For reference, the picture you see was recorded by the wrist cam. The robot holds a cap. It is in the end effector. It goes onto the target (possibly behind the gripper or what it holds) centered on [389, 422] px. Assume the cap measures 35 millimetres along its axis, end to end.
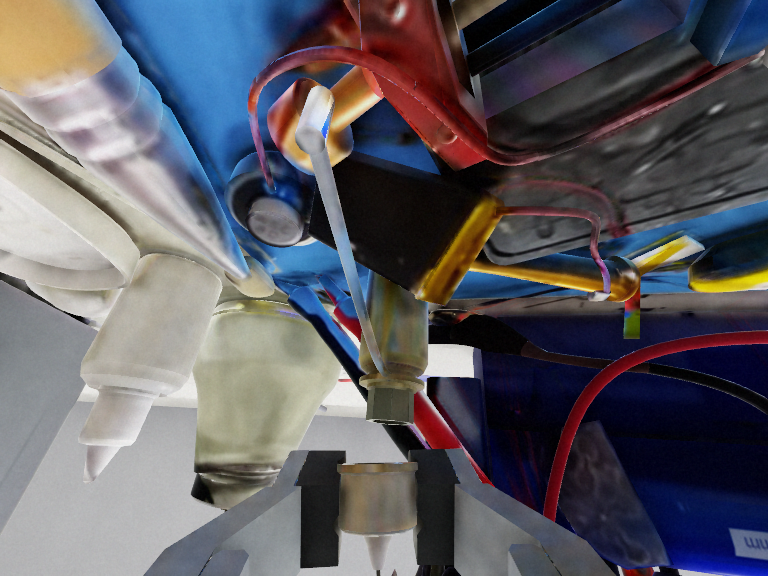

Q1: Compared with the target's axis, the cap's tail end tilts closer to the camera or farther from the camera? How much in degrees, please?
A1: 0°
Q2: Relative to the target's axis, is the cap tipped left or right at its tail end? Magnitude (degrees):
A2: 5° right
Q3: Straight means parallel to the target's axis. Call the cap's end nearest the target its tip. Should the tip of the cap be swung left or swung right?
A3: It should be swung right.
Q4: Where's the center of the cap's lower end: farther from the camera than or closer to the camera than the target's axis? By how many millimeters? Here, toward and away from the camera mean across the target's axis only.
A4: Hard to tell from this view: somewhere between 19.0 mm closer and 5.0 mm closer. A closer look or another angle would help.
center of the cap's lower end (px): (377, 463)
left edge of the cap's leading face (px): (337, 464)
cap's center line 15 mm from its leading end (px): (377, 542)
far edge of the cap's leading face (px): (378, 462)
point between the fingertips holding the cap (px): (377, 472)
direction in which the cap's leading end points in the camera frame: [-0.02, -0.87, 0.50]
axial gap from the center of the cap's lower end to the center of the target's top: 10.1 mm
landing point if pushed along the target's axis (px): (380, 418)
